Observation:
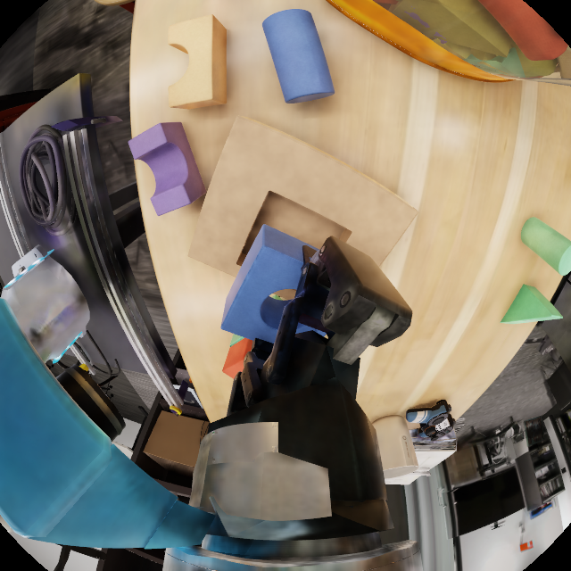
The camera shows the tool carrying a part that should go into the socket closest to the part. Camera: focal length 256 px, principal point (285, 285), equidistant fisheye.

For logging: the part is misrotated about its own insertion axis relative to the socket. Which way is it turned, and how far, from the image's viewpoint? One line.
clockwise 3 degrees
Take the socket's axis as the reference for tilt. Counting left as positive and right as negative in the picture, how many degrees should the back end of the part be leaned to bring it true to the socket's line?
8°
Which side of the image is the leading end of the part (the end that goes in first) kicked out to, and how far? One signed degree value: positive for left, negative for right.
8°
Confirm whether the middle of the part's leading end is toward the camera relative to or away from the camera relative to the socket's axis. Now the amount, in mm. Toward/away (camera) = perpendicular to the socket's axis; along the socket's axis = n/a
Away, 18.2 mm
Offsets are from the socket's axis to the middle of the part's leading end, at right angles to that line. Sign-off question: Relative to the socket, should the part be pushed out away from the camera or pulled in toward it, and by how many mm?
In toward the camera, 18.2 mm
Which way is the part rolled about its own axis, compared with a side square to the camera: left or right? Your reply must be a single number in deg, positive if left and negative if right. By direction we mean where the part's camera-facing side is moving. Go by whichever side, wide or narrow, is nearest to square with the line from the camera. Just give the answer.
-34
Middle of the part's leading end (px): (285, 281)
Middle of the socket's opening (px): (291, 248)
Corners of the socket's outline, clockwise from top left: (268, 189), (353, 231), (309, 297), (235, 264)
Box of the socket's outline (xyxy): [235, 189, 353, 297]
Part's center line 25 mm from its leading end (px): (287, 300)
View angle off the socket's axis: 26°
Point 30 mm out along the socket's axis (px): (289, 265)
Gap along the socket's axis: 24.9 mm
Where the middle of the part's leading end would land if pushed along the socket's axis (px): (287, 266)
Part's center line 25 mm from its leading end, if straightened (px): (282, 300)
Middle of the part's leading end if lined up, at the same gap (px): (289, 262)
